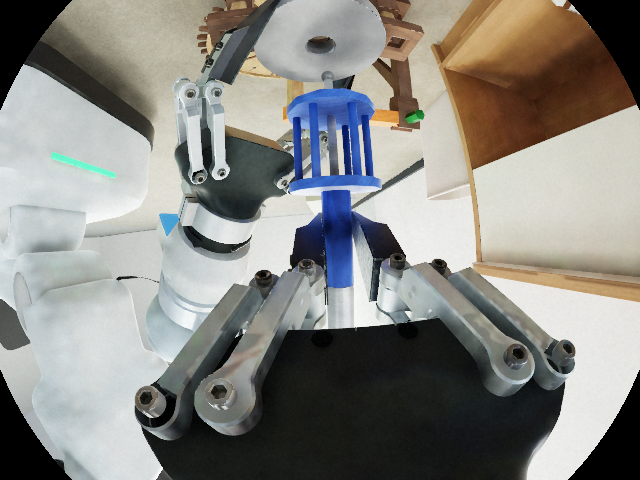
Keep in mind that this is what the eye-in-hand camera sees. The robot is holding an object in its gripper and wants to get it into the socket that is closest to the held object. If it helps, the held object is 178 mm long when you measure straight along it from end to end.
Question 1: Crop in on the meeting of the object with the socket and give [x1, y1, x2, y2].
[270, 10, 380, 120]
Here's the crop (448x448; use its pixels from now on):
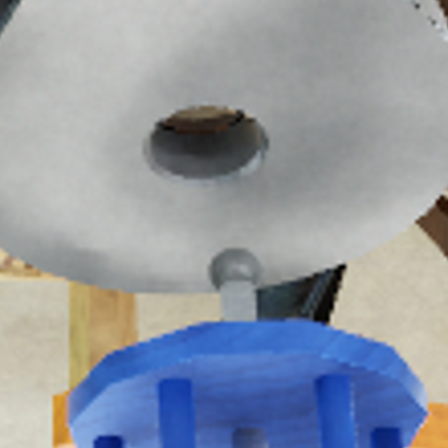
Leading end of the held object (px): (234, 251)
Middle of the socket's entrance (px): (205, 147)
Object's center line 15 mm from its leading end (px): (240, 332)
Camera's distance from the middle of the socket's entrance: 16.0 cm
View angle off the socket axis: 44 deg
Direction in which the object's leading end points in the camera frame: [-0.05, -0.99, -0.11]
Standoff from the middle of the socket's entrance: 15.0 mm
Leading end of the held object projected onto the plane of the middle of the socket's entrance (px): (225, 185)

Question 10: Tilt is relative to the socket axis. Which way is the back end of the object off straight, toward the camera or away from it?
Away from the camera, by 6°.

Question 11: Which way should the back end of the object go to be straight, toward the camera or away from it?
Toward the camera, by 6°.

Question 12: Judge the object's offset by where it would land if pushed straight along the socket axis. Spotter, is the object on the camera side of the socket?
No

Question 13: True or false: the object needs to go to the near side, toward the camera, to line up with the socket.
True

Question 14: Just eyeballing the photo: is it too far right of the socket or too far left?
It's too far right.

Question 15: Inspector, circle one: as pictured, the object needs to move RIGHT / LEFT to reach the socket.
Left
